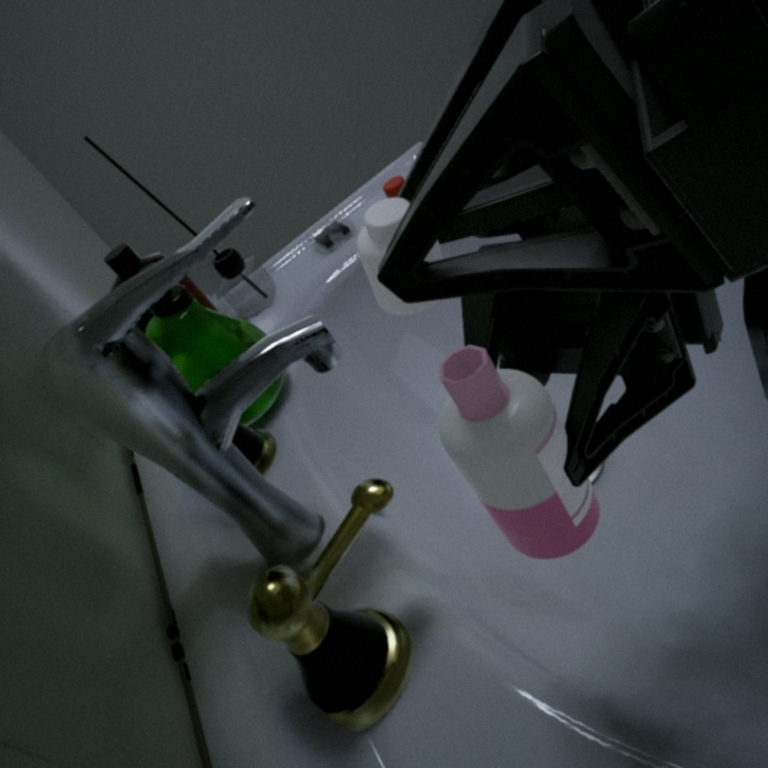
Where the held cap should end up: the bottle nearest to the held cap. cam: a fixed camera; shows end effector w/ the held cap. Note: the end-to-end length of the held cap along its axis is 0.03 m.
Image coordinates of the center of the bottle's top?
(462, 364)

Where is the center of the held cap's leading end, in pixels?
(411, 288)

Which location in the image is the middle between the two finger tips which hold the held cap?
(405, 255)

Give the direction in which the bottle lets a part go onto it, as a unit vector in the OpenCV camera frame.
[0.47, 0.66, 0.59]

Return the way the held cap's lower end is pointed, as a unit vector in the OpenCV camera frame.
[0.27, 0.62, 0.73]

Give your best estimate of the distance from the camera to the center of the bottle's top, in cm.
21.1 cm

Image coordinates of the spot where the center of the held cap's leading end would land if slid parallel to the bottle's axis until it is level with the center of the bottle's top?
(453, 359)

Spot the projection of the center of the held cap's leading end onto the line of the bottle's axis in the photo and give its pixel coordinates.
(421, 292)

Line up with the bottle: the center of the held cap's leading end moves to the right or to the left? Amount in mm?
2.0 mm right

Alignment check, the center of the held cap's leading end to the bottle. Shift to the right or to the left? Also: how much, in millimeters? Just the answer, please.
2.0 mm right

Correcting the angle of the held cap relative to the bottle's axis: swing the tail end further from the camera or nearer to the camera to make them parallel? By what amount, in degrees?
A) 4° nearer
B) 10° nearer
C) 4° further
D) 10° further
D

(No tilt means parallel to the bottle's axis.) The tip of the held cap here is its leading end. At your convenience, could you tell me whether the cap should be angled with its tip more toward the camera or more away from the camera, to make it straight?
Toward

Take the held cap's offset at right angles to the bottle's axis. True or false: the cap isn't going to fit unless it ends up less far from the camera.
True

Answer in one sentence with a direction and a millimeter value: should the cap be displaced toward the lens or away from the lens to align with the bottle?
It should be displaced 4.9 mm toward the lens.

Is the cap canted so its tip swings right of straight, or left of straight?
Left
